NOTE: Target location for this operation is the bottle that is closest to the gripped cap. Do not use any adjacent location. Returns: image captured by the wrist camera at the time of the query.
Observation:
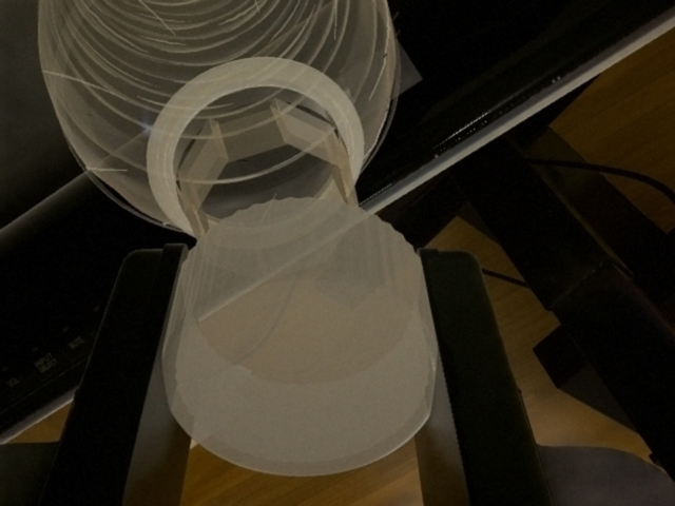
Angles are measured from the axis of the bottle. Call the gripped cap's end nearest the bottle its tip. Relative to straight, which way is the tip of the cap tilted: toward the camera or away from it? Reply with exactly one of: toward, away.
away

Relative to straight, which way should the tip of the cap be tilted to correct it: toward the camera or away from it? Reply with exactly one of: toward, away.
toward

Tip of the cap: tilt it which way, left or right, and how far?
12° to the left
